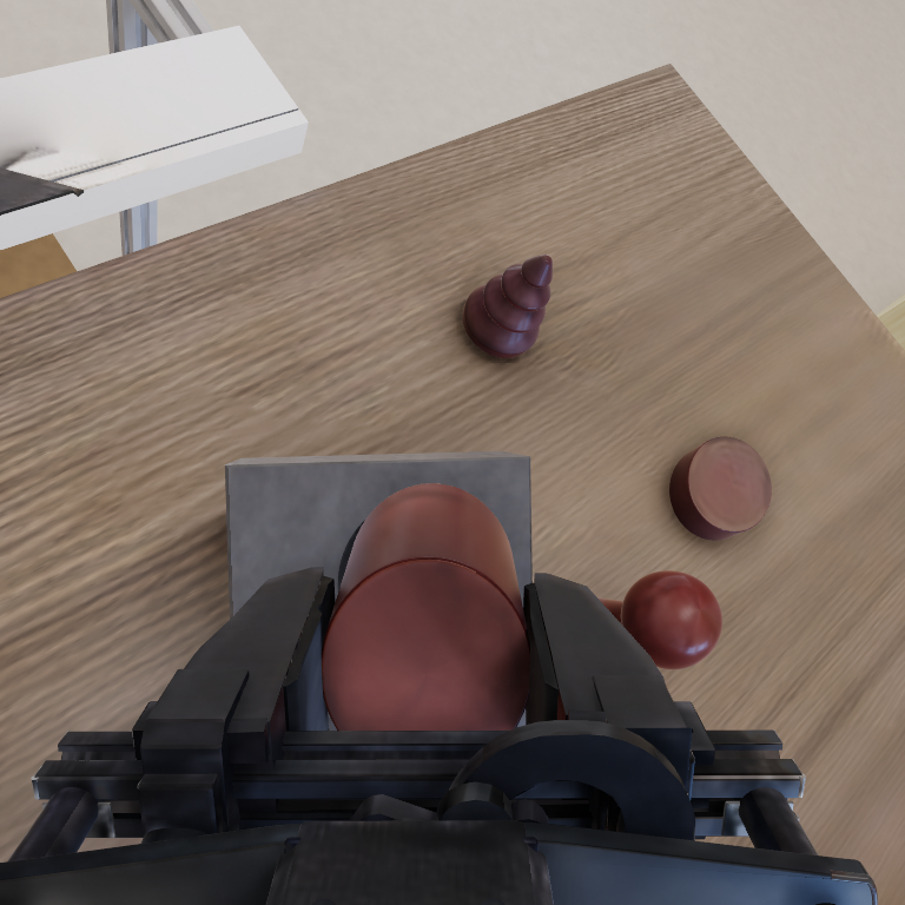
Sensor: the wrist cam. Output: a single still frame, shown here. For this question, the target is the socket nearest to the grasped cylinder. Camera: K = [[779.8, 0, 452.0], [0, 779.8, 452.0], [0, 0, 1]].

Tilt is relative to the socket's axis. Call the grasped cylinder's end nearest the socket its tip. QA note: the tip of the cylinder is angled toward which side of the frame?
Right
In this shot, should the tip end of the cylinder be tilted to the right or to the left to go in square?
It should be tilted to the left.
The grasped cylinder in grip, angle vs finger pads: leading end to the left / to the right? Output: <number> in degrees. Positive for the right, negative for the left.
-1
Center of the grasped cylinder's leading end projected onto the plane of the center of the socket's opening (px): (416, 550)
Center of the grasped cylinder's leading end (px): (431, 574)
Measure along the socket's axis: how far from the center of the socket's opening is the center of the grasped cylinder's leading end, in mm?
Can't tell exactly when looking along the axis: probably 14 to 35 mm. A look from the side would settle it.
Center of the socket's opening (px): (410, 583)
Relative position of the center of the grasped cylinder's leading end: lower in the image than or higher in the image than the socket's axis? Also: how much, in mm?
Higher, 8.5 mm
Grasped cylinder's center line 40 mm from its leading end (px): (430, 672)
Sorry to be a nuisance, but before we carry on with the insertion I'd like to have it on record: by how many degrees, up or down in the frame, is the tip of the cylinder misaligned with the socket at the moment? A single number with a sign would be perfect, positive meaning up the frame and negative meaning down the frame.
+13°
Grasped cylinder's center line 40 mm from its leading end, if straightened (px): (461, 621)
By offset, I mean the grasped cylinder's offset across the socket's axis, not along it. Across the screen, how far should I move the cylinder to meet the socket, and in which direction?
1.7 mm to the left
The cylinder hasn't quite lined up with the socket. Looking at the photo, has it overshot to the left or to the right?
It has overshot to the right.
